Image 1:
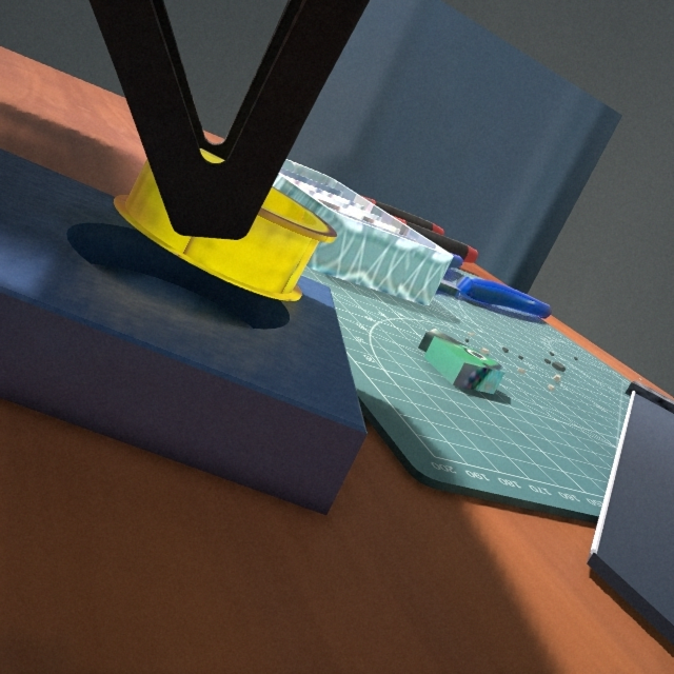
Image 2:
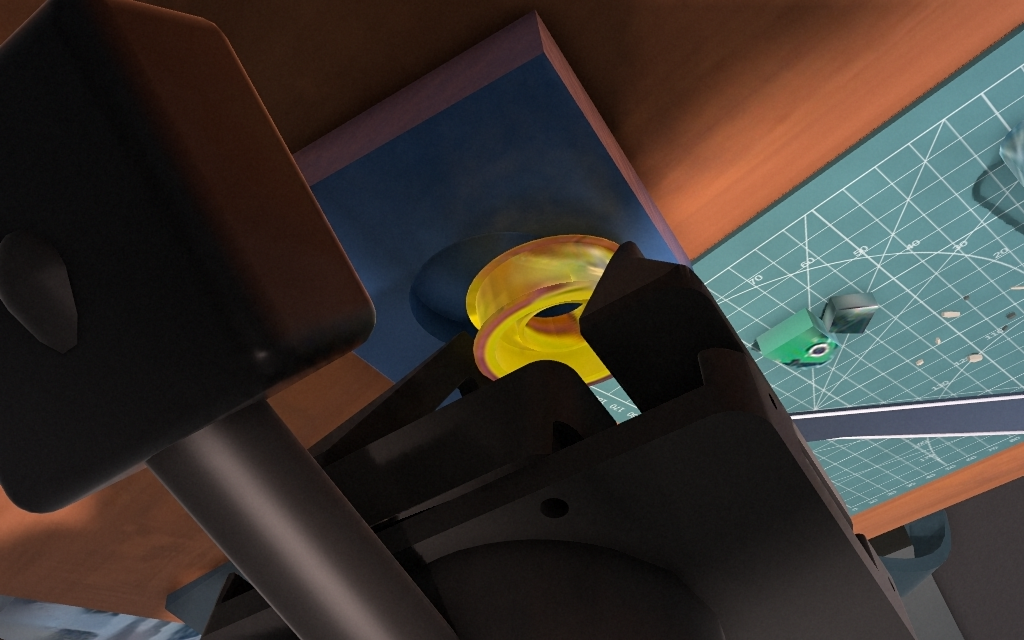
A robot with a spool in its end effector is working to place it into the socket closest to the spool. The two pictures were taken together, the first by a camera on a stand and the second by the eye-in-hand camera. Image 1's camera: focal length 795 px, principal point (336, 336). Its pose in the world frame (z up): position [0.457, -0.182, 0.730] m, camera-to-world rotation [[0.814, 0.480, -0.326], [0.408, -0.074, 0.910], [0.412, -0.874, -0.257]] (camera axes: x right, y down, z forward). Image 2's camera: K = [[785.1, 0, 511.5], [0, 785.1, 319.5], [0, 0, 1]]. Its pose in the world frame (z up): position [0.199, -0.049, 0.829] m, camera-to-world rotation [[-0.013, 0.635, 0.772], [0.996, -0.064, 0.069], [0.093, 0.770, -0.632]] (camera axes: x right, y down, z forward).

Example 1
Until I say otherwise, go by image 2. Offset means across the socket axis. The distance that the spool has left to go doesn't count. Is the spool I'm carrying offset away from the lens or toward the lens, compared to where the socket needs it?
It's offset toward the lens.
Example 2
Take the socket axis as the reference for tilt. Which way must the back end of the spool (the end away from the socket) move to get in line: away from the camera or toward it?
Toward it
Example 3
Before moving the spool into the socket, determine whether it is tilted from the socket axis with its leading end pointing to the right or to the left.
left
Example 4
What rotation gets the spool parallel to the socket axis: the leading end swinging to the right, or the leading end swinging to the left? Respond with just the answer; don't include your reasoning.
right
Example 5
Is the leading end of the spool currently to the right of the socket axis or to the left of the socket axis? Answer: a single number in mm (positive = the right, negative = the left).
14.9
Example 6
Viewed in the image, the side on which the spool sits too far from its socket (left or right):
Right
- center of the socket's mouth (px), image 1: (183, 273)
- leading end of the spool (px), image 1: (210, 247)
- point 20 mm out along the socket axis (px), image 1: (217, 189)
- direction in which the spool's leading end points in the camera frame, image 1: [-0.49, 0.84, 0.22]
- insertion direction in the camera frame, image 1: [-0.41, 0.87, 0.26]
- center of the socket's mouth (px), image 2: (500, 296)
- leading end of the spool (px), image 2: (553, 294)
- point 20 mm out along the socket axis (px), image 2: (506, 353)
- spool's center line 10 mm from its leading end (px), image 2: (560, 323)
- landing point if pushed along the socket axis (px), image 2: (551, 282)
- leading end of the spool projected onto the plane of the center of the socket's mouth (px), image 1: (203, 264)
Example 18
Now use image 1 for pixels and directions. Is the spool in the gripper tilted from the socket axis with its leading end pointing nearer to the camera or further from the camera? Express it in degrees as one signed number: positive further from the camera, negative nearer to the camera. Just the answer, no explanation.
-1
